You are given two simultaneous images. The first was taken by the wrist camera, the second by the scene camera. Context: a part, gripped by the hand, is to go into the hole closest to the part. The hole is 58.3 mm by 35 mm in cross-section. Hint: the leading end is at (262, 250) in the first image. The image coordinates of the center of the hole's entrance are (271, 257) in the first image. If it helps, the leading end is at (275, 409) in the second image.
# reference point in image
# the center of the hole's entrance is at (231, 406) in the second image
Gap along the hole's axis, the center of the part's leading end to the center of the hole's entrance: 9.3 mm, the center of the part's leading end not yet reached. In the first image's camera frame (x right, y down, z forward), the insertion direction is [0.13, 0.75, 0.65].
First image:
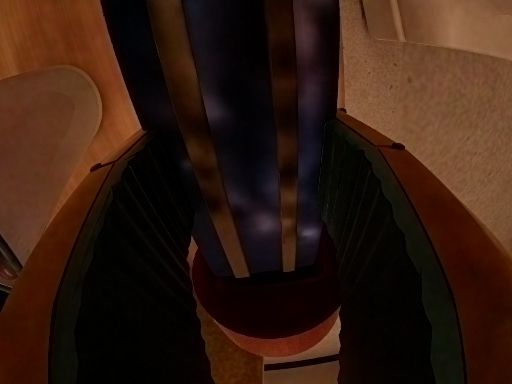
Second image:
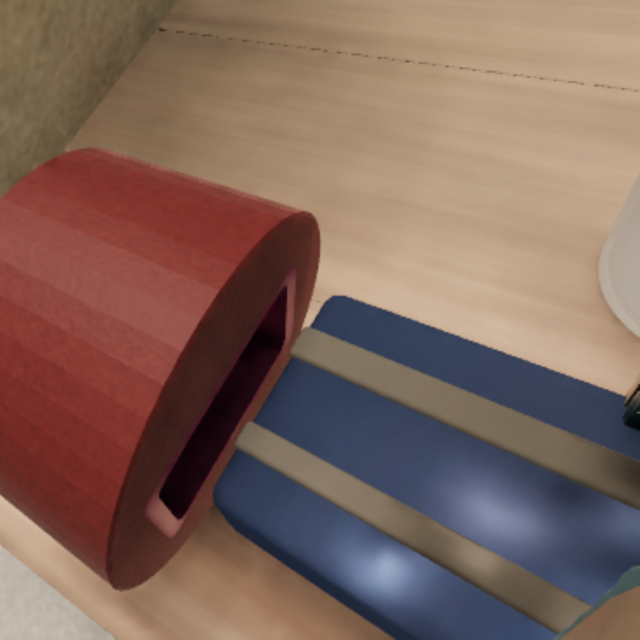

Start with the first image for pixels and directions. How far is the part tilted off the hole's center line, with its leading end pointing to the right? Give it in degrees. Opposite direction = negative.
-0.9
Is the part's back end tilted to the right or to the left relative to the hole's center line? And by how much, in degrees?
0.9 degrees right
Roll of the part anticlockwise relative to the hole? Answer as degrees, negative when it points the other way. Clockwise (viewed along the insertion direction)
1.2
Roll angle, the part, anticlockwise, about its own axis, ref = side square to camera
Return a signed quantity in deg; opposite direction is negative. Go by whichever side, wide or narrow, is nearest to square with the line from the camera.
-2.6
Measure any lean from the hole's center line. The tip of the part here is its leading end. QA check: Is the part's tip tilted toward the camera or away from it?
The tip is tilted 4.1° away from the camera.
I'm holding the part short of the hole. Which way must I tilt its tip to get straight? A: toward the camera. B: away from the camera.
A
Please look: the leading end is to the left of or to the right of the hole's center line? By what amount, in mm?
4.4 mm left
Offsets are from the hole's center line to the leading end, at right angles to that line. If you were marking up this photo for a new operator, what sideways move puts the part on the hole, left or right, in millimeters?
Right, 4.4 mm
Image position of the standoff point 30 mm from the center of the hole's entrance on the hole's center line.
(266, 224)
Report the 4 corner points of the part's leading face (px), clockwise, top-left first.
(215, 233), (304, 221), (316, 267), (214, 280)
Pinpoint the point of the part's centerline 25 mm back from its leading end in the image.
(258, 223)
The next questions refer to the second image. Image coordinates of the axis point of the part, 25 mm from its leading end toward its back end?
(384, 465)
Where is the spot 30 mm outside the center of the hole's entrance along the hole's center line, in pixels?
(355, 472)
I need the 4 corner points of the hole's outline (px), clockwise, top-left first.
(287, 278), (285, 343), (179, 523), (155, 493)
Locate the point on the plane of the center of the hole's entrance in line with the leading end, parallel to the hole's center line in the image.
(240, 390)
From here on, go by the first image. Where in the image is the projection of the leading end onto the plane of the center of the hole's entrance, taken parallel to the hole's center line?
(264, 259)
